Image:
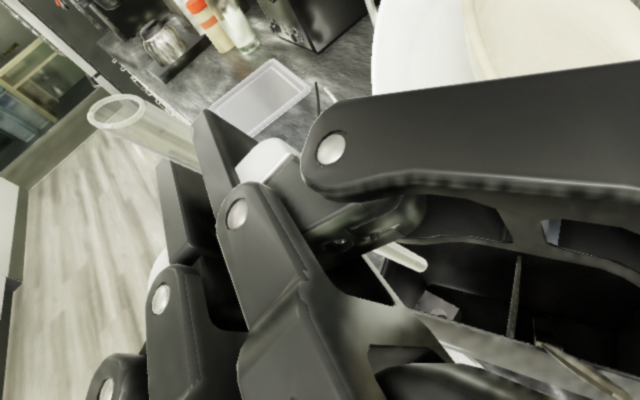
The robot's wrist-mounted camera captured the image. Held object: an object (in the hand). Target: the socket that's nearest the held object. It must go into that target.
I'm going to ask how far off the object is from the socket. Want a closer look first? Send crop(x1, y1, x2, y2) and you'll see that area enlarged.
crop(380, 220, 510, 350)
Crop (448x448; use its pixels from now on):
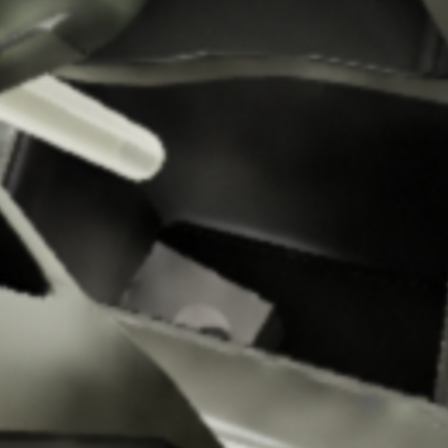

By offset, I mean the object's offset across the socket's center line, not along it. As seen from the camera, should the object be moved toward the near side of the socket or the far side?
near

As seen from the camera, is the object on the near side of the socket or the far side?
far

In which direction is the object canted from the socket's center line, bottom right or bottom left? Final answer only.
right

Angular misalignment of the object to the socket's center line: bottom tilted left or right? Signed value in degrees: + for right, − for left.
12

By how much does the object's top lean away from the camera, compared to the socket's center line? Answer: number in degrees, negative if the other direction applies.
-8

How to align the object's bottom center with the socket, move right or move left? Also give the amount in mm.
left, 7 mm

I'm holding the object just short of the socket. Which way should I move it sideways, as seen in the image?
Left.
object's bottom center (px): (138, 155)
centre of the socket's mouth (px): (200, 331)
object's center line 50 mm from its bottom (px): (41, 106)
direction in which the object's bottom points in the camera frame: [0.57, 0.32, 0.76]
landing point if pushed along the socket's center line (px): (210, 294)
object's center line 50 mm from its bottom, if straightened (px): (79, 39)
